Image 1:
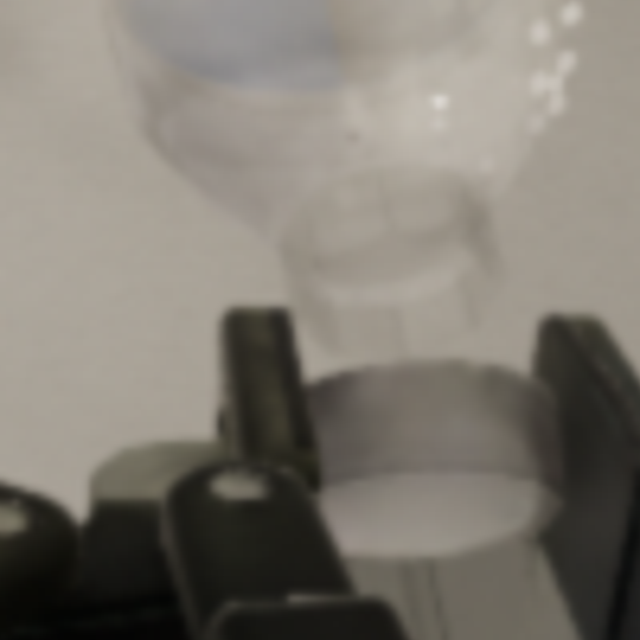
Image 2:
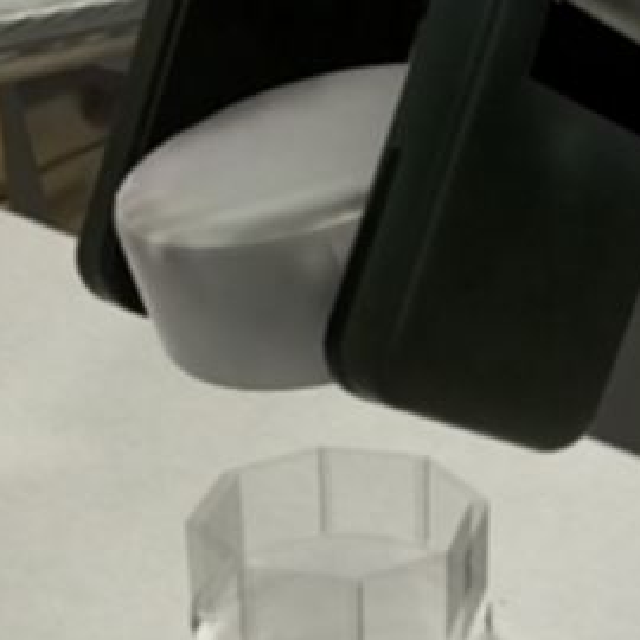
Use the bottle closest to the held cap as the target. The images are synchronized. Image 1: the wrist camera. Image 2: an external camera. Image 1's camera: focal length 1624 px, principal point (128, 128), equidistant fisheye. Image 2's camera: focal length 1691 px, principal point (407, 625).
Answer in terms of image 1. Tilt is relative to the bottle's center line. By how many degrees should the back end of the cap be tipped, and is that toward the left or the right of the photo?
8°, toward the right.
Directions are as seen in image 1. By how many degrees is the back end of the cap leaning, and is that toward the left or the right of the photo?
8°, toward the left.
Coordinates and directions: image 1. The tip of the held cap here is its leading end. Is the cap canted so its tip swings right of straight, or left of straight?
Right
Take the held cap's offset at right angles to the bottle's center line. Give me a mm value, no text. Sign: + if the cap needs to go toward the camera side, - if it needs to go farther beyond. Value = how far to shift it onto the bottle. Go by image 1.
-3
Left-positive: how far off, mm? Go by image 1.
1 mm
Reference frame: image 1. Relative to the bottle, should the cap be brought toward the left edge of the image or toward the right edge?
It should be brought toward the right edge.
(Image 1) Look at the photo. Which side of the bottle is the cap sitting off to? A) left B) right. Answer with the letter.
A
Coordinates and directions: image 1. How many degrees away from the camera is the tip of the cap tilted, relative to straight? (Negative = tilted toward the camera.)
-12°
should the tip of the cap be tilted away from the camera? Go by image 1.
yes
